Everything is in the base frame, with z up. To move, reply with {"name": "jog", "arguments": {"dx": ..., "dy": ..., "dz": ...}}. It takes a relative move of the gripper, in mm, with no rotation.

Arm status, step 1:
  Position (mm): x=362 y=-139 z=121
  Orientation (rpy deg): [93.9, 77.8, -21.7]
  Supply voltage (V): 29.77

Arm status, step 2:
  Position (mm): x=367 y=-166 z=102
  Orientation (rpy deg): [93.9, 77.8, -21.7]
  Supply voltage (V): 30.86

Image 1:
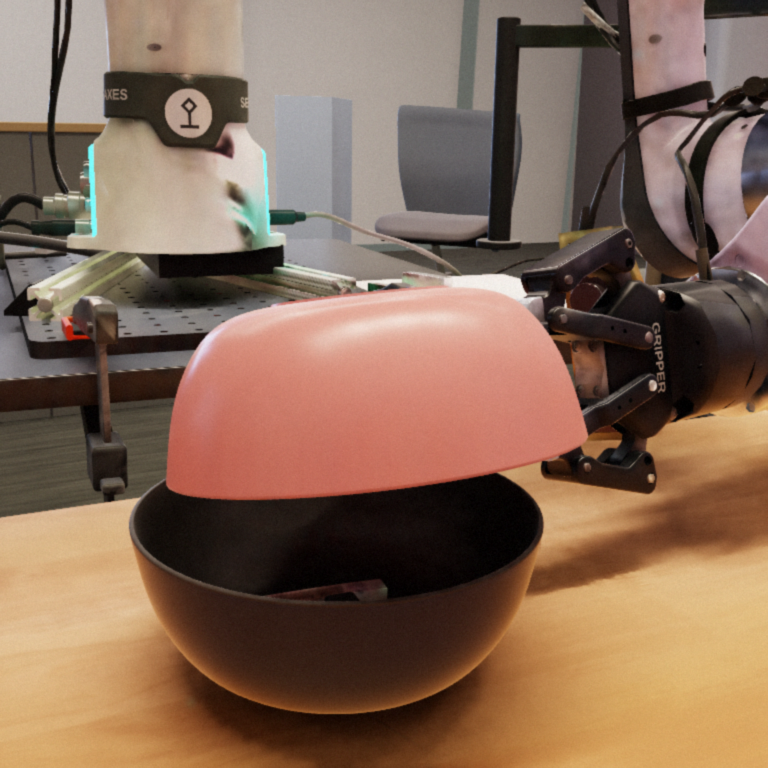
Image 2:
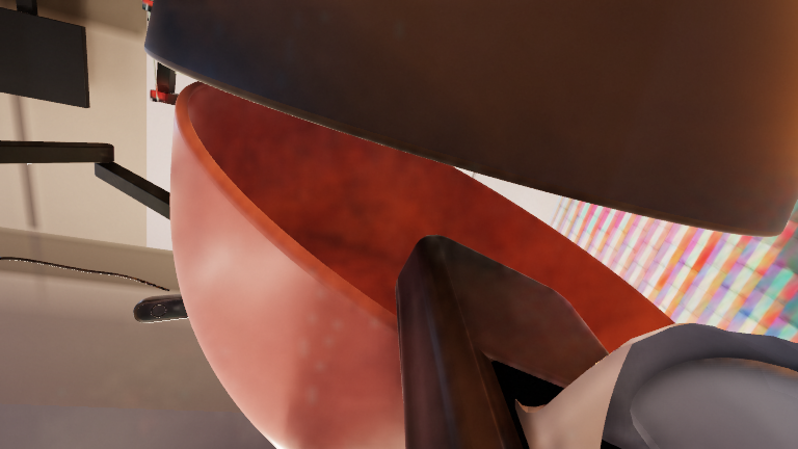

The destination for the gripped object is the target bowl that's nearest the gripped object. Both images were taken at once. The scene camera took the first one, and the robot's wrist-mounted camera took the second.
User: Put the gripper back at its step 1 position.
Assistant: {"name": "jog", "arguments": {"dx": -5, "dy": 27, "dz": 19}}
